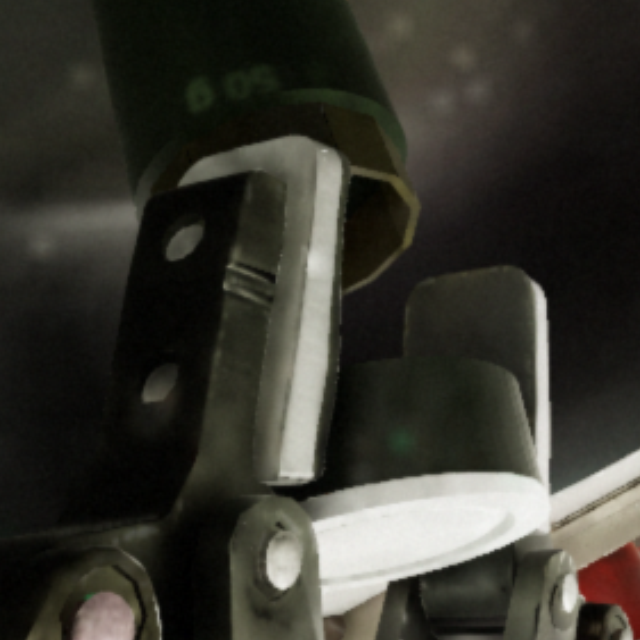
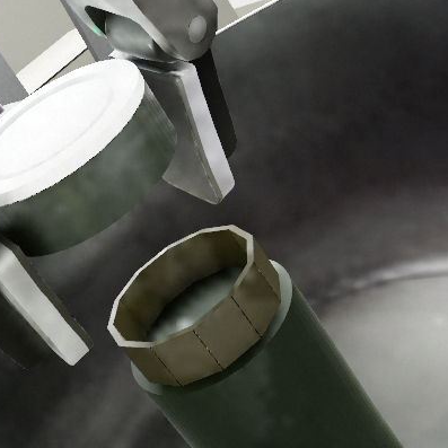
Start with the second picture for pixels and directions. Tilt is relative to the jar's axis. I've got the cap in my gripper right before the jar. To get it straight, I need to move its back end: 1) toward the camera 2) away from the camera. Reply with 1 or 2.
2
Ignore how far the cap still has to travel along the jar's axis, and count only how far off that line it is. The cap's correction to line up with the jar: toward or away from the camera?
Toward
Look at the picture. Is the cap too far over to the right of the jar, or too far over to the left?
left
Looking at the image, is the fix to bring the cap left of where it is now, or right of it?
The fix is to bring it right.
